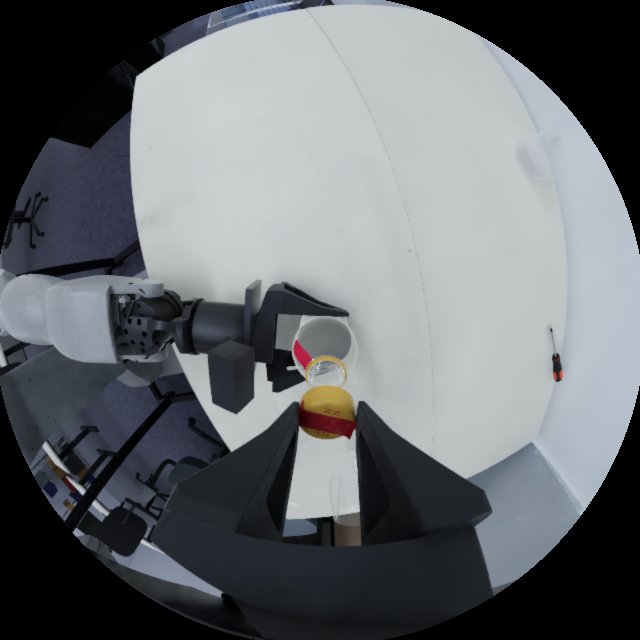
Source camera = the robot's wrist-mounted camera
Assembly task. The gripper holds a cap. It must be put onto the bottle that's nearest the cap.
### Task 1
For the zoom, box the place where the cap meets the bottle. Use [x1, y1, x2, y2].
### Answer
[240, 330, 370, 460]
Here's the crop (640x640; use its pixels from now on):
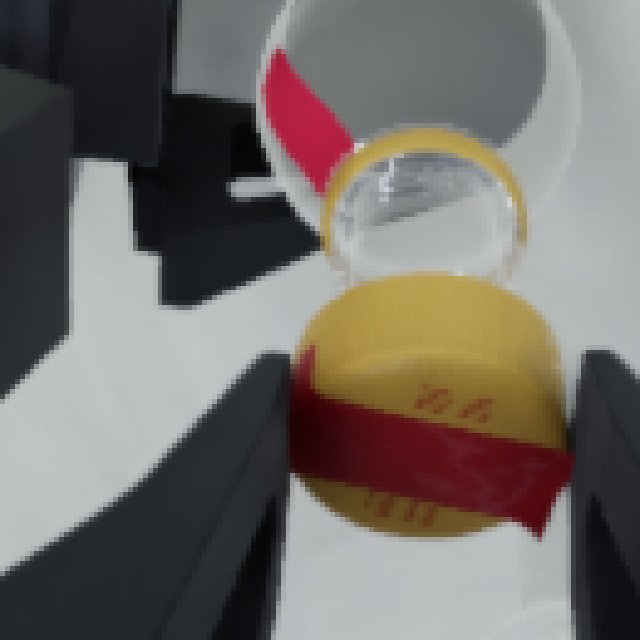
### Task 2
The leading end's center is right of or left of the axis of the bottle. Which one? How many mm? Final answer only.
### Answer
0 mm
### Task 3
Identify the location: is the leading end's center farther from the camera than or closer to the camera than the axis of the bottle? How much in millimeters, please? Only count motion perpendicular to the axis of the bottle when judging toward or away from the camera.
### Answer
closer, 8 mm
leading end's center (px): [428, 375]
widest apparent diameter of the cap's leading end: 268 px
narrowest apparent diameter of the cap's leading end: 190 px
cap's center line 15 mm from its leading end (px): [426, 475]
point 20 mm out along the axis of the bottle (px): [429, 362]
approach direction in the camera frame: [0.01, -0.28, 0.96]
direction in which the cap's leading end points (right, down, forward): [0.04, -0.37, 0.93]
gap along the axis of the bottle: 33 mm
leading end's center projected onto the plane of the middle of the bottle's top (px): [424, 225]
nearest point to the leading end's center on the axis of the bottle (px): [431, 431]
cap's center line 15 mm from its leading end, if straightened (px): [430, 465]
